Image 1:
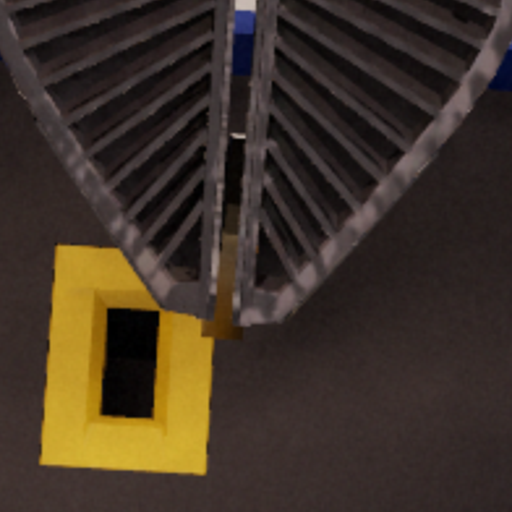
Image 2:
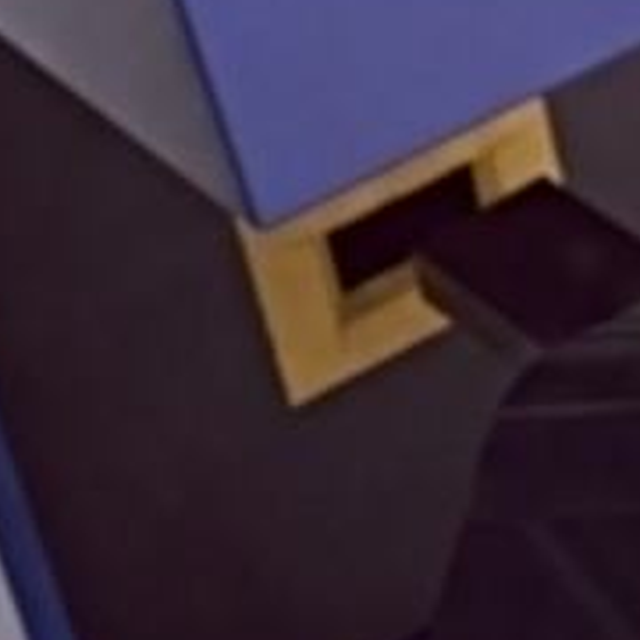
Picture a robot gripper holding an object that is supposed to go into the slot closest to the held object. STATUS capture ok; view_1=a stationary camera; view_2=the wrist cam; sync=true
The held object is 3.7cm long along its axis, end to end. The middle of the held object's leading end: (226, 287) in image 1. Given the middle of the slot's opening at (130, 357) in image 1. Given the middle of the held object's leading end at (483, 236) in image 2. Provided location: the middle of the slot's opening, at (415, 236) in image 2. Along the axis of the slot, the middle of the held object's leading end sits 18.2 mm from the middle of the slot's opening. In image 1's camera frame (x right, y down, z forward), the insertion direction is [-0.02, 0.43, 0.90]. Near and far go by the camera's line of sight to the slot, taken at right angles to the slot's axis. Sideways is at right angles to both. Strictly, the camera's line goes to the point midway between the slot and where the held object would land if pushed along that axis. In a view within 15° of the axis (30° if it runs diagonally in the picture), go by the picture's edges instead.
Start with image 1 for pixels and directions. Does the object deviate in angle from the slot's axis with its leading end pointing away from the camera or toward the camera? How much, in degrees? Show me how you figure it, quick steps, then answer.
Leading end at (226, 287)
30 mm back along its center line: (234, 195)
If it were straight, that would be at (234, 169)
The difference has a component of 25.6 px toward the camera
At about 9.18 px/mm, that's 25.6 / 9.18 = 2.8 mm
Its rear end leans asin(2.8 / 30) = 5° that way, so its leading end points away from the camera
So: away, 5°

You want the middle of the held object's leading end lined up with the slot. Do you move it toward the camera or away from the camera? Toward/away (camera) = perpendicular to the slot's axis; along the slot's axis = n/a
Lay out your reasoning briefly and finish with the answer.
Image 1: leading end at (226, 287), slot at (130, 357)
Image 2: leading end at (483, 236), slot at (415, 236)
Let g be the gap along the axis, d the offset away from image 1's camera, and s the offset to the right in image 1
s ≈ 9.9 mm
In image 1 it looks 7.6 mm out along the axis: 0.38 g + 0.93 d - 0.02 s = 7.6
In image 2 it looks 3.5 mm out along the axis: 0.61 g - 0.33 d - 0.72 s = 3.5
Solving: g = 18.0 mm, d = 1.0 mm
So: toward

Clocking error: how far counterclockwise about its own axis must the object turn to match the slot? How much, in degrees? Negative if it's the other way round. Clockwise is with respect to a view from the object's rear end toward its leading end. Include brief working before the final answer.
Across its leading end, its midline runs from (205, 285) to (247, 289)
Matched to the slot, that would run from (205, 286) to (247, 288)
So it's rolled about 1° clockwise
So: +1

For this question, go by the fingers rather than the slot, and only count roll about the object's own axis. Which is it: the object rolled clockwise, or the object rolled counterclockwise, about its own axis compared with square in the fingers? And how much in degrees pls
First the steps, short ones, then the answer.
Across its leading end, its midline runs from (205, 285) to (247, 289)
Square in the fingers, that would run from (205, 285) to (247, 288)
So it's rolled about 1° clockwise
So: clockwise, 1°

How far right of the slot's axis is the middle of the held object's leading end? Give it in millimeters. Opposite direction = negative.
+9.9

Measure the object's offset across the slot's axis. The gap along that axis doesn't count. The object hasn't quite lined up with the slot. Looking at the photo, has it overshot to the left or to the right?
It has overshot to the right.

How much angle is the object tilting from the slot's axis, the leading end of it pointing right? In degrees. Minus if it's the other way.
0

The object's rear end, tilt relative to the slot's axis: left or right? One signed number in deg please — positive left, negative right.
0

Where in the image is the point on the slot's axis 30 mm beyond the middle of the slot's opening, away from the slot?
(132, 247)

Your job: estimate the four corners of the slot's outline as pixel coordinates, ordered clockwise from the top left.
(99, 293), (169, 297), (161, 422), (90, 418)

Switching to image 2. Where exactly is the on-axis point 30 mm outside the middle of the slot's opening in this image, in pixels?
(610, 421)

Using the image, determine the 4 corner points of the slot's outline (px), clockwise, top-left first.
(318, 236), (487, 153), (507, 235), (341, 320)

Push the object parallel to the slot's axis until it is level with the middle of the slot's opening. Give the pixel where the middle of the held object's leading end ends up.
(371, 135)

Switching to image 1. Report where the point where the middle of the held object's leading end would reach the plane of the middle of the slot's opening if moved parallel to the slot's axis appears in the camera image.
(221, 352)
